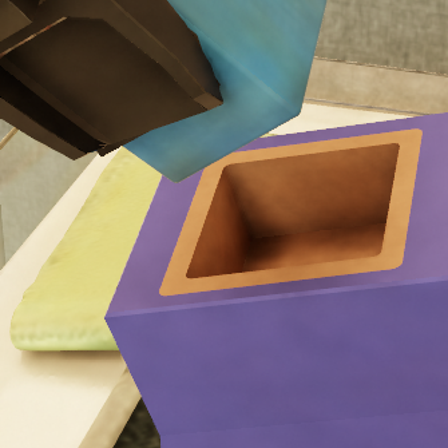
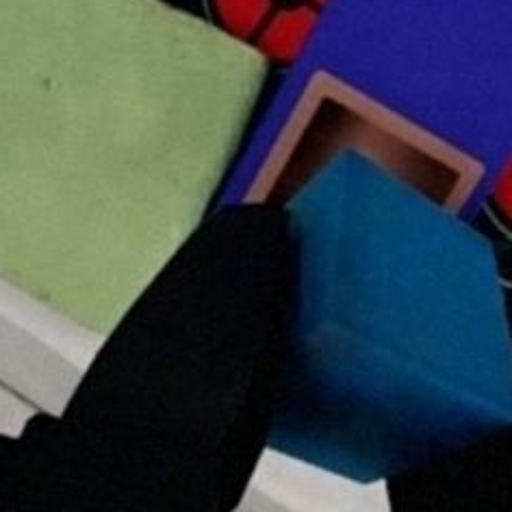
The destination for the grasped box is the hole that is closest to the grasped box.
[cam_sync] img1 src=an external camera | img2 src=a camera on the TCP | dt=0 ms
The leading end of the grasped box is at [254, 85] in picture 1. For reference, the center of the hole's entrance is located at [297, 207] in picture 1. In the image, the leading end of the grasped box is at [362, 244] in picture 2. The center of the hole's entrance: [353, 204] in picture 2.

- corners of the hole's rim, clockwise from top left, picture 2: [324, 93], [463, 174], [379, 305], [246, 233]
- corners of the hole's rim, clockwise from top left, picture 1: [224, 164], [401, 141], [380, 257], [184, 279]
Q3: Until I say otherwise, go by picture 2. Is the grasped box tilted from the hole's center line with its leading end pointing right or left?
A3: right
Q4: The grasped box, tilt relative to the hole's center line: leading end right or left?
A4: right
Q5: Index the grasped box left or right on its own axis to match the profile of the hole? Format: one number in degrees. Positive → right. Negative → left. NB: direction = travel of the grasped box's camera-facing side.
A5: -9
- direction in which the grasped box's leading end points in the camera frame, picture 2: [0.08, -0.67, 0.74]
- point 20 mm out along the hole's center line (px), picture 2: [357, 232]
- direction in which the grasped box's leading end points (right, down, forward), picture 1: [0.65, 0.50, 0.57]
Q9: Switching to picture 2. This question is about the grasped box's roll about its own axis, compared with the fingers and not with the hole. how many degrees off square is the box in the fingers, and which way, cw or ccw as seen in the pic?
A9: 8° cw
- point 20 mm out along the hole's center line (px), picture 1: [264, 112]
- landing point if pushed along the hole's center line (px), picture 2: [355, 205]
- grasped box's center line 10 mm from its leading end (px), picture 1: [209, 48]
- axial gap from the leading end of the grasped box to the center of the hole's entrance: 25.7 mm
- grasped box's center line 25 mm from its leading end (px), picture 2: [352, 389]
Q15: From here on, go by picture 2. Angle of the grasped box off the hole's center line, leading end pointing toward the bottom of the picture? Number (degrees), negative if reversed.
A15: -29
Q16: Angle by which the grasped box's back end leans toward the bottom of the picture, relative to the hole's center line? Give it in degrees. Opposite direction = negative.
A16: 29
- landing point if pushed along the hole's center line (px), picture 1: [296, 209]
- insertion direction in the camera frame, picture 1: [0.21, 0.76, 0.62]
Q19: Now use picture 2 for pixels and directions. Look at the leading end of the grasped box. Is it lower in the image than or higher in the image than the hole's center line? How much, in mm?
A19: lower, 0.2 mm
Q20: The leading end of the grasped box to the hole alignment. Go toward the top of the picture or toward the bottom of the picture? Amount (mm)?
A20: up, 0.2 mm
